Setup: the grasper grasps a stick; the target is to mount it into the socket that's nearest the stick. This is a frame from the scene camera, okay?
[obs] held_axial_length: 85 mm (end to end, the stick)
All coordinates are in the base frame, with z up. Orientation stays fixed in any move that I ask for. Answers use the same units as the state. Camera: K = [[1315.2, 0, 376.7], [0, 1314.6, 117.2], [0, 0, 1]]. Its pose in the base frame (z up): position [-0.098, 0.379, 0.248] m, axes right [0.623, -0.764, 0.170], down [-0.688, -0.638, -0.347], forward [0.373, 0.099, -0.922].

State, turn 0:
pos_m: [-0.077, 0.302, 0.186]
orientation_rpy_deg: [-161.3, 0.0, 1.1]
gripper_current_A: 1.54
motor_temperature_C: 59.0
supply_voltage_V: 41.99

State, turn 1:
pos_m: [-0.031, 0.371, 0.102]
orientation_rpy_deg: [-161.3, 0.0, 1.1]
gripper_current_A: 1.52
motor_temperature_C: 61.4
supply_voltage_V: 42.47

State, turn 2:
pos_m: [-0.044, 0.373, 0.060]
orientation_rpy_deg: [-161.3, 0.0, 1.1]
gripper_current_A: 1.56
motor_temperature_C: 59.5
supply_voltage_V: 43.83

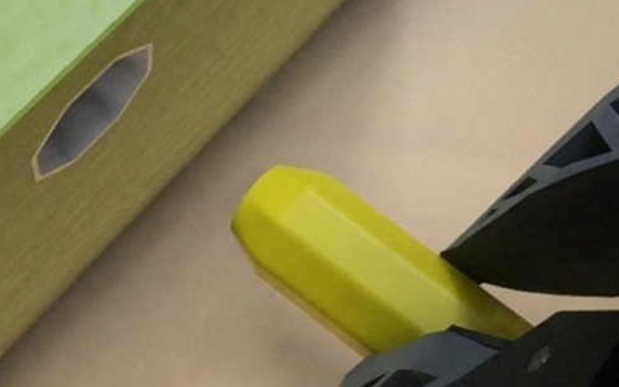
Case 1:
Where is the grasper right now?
[-0.044, 0.373, 0.060]
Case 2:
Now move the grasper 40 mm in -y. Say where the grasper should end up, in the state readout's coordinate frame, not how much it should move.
[-0.044, 0.333, 0.060]
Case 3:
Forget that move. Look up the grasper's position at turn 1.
[-0.031, 0.371, 0.102]
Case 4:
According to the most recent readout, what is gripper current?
1.56 A
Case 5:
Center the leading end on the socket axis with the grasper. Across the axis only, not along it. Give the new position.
[-0.054, 0.373, 0.075]
